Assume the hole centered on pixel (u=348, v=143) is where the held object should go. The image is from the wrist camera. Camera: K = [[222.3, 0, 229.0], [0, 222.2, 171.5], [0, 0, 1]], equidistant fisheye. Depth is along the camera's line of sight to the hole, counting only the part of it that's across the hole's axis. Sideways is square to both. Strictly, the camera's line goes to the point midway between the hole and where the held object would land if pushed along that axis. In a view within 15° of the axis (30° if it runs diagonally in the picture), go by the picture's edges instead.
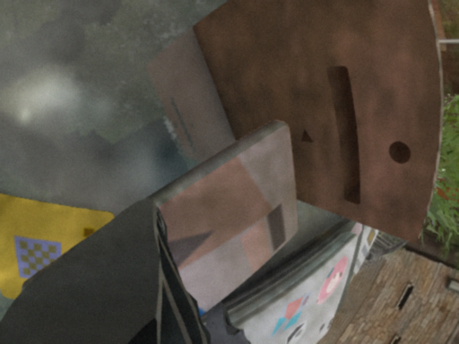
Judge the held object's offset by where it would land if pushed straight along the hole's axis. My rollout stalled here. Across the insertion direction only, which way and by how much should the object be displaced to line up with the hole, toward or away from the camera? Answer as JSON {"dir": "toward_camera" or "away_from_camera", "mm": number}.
{"dir": "toward_camera", "mm": 21.4}
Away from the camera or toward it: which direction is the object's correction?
Toward the camera.
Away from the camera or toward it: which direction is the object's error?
Away from the camera.
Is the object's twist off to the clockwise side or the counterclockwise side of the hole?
clockwise
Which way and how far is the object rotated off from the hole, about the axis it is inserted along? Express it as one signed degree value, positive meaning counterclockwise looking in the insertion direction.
-8°
